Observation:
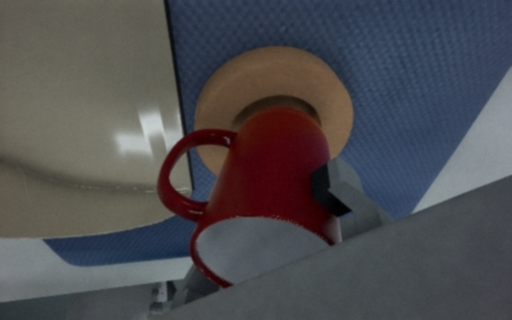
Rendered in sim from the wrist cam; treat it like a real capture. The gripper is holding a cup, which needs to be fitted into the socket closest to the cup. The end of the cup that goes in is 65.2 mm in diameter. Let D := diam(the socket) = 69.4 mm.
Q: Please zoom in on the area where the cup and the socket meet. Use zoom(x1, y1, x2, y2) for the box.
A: zoom(150, 40, 400, 290)
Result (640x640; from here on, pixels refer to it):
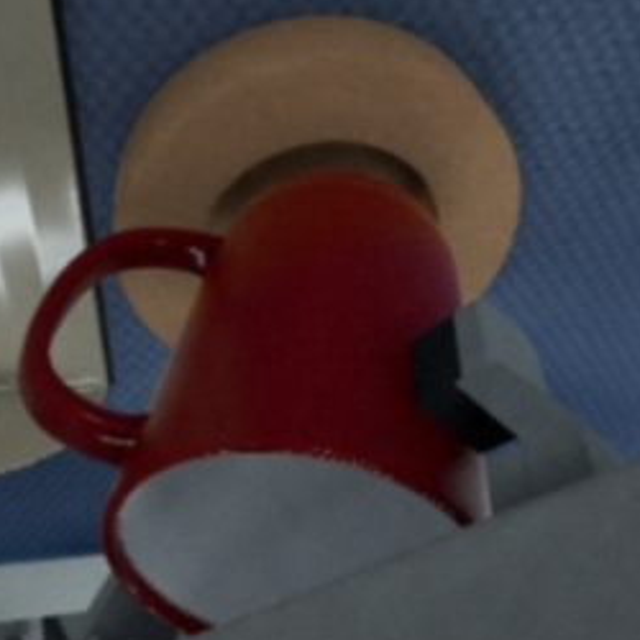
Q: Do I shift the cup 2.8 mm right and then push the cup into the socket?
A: No. That move goes the wrong way. Swing the cup's tail end 14 degrees right and 9 degrees away from the camera, pivoting on its leading end. Move the cup 2.8 mm left. Then slide it straight in.
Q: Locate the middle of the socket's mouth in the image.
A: (320, 249)
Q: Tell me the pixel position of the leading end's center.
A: (335, 266)
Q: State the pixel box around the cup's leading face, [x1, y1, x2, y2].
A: [228, 167, 448, 348]
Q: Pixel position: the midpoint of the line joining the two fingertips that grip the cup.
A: (306, 425)
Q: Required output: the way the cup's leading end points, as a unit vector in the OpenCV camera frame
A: [0.15, -0.62, 0.77]
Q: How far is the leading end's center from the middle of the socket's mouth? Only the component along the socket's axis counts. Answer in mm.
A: 8.6 mm
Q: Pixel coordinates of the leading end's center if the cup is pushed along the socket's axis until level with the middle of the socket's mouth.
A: (330, 247)
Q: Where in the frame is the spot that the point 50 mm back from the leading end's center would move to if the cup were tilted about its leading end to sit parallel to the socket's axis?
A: (377, 405)
